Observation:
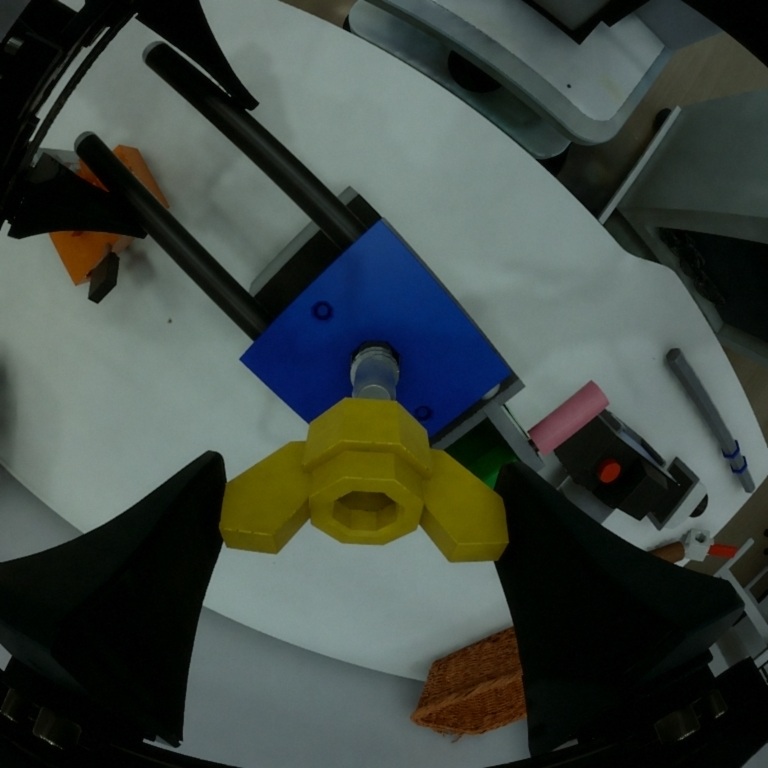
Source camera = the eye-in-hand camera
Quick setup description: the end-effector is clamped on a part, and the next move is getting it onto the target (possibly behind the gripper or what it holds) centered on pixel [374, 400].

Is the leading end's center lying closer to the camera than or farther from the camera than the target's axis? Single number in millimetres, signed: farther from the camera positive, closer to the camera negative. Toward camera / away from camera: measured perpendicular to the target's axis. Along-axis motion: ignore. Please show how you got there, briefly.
Leading end at [366, 443], target at [374, 400]
Gap along the axis ≈ 24.8 mm
Pushed straight on, it lands at [368, 406]
Its miss has a component of 5.8 px farther from the camera
Scale that way ≈ 2.51 px/mm
Offset = 5.8 / 2.51 = 2.3 mm
Final answer: 2.3
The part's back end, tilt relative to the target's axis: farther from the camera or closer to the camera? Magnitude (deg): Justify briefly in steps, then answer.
Leading end at [366, 443]
30 mm back along its center line: [365, 525]
If it were straight, that would be at [363, 511]
The difference has a component of 15.4 px farther from the camera
At about 2.96 px/mm, that's 15.4 / 2.96 = 5.2 mm
Its back end leans asin(5.2 / 30) = 10° that way, so its leading end points closer to the camera
Final answer: Farther, 10 deg
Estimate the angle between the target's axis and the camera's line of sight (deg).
26 deg
